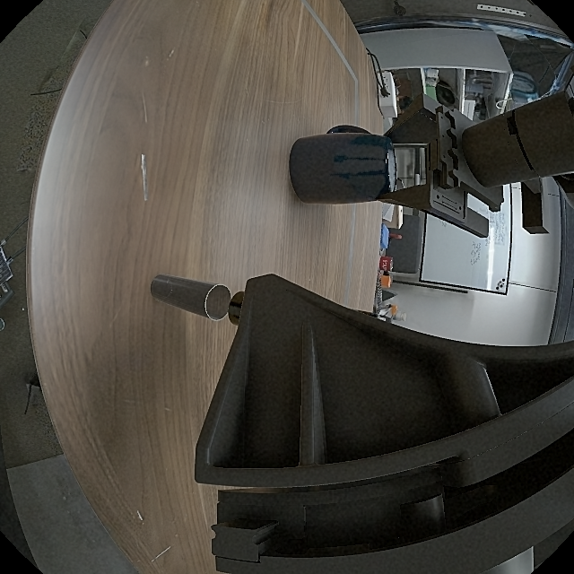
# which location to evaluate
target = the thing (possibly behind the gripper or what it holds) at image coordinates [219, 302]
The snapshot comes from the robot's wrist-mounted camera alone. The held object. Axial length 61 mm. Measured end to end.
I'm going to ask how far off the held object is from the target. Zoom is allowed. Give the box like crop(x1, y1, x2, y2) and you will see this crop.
crop(170, 240, 280, 350)
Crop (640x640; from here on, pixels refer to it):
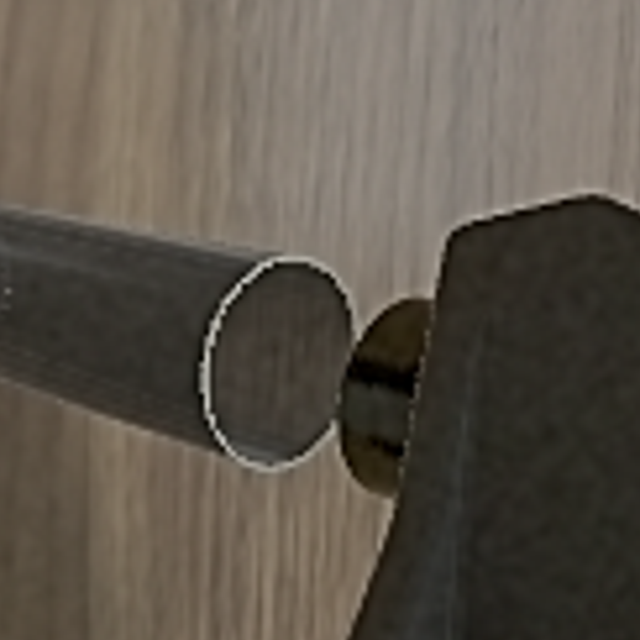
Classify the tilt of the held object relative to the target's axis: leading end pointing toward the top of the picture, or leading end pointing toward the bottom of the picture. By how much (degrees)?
0°
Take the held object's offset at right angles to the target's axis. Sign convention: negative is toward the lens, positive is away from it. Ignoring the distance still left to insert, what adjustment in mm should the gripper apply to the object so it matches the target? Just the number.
4
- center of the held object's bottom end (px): (401, 396)
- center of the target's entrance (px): (286, 364)
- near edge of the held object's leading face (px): (337, 380)
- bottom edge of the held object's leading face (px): (377, 496)
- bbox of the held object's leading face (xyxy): [333, 294, 462, 496]
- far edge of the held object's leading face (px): (458, 410)
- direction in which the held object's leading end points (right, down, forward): [-0.87, -0.15, 0.46]
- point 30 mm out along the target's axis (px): (565, 433)
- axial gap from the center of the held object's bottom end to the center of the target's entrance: 17 mm
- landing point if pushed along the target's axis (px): (252, 358)
